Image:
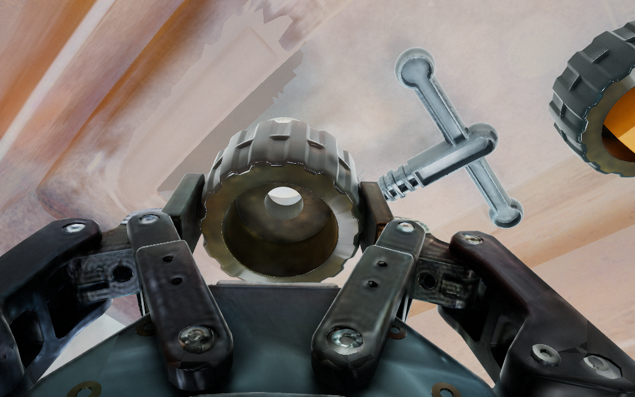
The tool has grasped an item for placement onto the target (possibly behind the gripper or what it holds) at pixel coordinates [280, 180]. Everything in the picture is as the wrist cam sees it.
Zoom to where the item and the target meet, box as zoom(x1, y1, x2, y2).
zoom(200, 100, 410, 310)
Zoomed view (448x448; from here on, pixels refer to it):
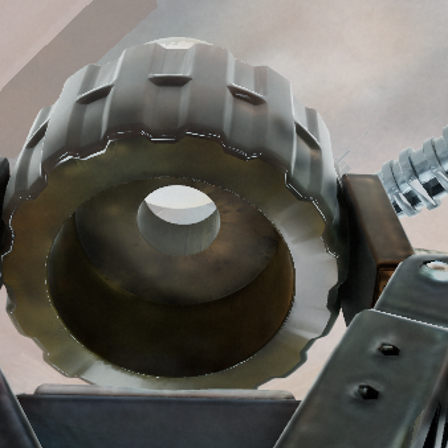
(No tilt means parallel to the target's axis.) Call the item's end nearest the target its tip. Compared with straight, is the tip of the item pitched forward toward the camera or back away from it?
The tip is pitched back away from the camera.
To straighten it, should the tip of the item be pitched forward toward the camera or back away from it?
The tip should be pitched forward toward the camera.
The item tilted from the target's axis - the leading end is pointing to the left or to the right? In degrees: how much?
0°
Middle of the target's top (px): (171, 171)
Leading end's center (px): (182, 188)
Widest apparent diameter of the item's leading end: 317 px
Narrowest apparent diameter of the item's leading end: 272 px
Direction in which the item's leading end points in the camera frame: [0.00, -0.52, 0.85]
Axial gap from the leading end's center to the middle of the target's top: 5.6 mm
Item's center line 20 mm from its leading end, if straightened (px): (173, 255)
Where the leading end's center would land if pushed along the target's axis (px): (184, 172)
